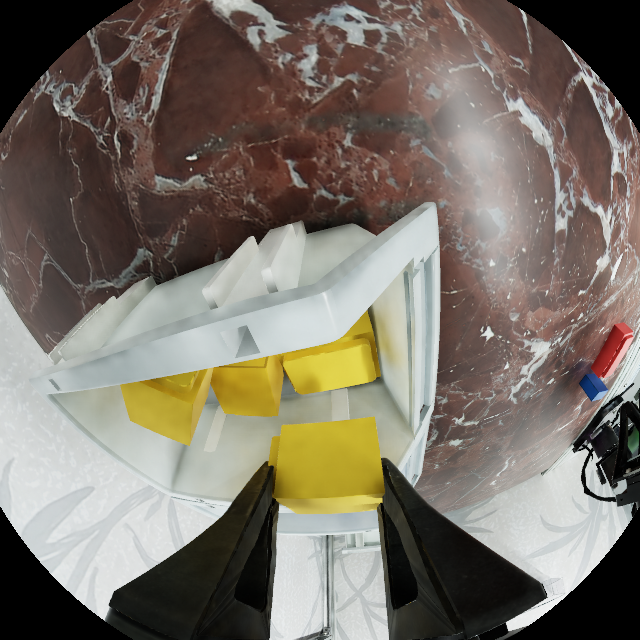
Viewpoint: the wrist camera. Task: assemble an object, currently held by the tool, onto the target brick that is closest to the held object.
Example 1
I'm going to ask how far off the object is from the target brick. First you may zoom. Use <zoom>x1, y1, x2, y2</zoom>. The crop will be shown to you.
<zoom>200, 290, 460, 550</zoom>
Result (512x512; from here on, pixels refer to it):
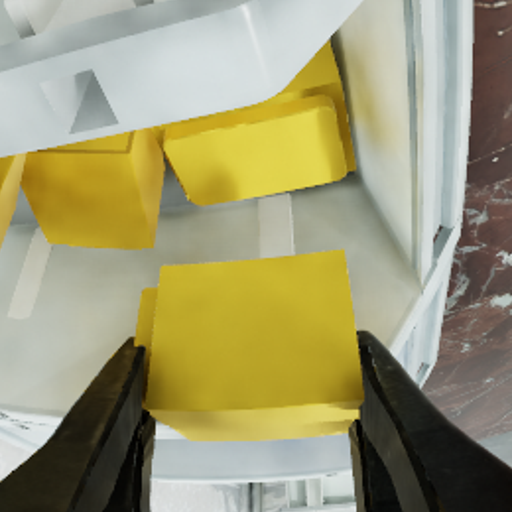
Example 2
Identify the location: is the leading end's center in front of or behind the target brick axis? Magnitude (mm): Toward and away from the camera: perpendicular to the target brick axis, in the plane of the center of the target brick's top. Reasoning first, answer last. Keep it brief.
Leading end at x=261, y=293, target brick at x=258, y=162
Gap along the axis ≈ 29.6 mm
Pushed straight on, it lands at x=257, y=196
Its miss has a component of 33.3 px away from the viewer
Scale that way ≈ 2.57 px/mm
Offset = 33.3 / 2.57 = 13.0 mm
Answer: Behind, 13.0 mm
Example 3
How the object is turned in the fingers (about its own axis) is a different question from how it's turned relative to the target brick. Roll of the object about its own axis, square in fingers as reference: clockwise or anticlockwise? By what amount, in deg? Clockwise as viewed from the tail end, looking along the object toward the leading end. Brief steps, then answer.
Across its leading end, its midline runs from x=179, y=298 to x=345, y=283
Square in the fingers, that would run from x=177, y=293 to x=344, y=289
So it's rolled about 8° anticlockwise
Answer: Anticlockwise, 8°
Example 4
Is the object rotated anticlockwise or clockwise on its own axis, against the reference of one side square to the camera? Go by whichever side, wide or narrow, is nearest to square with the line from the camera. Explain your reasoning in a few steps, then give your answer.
Across its leading end, its midline runs from x=179, y=298 to x=345, y=283
Square to the camera, that would run from x=177, y=293 to x=344, y=288
So it's rolled about 7° anticlockwise
Answer: Anticlockwise
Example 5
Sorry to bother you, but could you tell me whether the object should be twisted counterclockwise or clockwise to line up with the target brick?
Counterclockwise
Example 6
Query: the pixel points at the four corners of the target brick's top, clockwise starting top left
x=157, y=141, x=334, y=104, x=349, y=179, x=193, y=209
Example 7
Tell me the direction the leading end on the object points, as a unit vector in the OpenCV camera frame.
[0.01, -0.59, 0.81]
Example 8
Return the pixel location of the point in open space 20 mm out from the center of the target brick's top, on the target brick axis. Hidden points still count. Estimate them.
x=260, y=227
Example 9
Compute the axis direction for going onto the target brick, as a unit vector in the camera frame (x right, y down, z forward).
[0.00, -0.57, 0.82]
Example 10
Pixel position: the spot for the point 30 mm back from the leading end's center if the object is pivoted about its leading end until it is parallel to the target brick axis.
x=265, y=417
